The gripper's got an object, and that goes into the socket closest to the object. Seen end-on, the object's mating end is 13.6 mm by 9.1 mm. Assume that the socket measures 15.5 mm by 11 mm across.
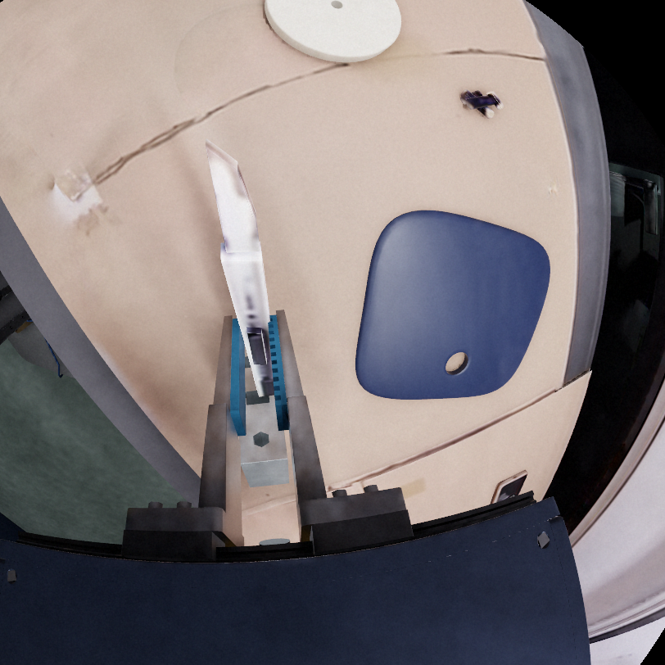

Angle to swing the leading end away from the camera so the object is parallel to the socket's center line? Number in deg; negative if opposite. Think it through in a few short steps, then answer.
If it were straight, the object would be seen about 36° from end-on
It's seen about 21° from end-on
Its back end leans 36 - 21 = 15° toward the camera, so its leading end points away from the camera
Answer: -15
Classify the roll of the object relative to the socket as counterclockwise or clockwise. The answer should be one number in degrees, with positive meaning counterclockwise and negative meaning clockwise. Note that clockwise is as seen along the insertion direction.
-1
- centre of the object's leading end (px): (268, 390)
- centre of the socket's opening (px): (257, 397)
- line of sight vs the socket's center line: 35°
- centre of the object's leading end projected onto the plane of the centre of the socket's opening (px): (269, 395)
